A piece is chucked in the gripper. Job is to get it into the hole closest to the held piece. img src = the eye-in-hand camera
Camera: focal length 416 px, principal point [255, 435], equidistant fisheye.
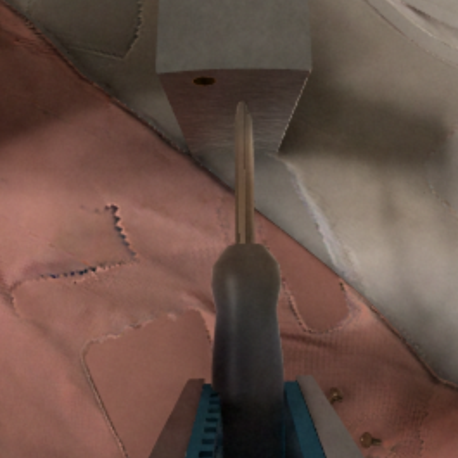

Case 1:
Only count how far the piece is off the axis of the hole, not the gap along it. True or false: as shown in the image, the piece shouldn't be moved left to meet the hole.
False

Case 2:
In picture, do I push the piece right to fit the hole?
No

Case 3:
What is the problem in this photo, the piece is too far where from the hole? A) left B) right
B

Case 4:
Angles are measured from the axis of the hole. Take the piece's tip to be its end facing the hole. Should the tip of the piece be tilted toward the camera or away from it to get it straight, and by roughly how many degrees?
Toward the camera, 11°

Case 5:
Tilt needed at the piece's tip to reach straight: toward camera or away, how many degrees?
Toward, 11°

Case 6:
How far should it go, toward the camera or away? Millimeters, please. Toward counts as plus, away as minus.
+7.6 mm

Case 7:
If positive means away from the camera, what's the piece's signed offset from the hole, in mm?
+7.6 mm

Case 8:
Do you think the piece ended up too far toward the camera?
No
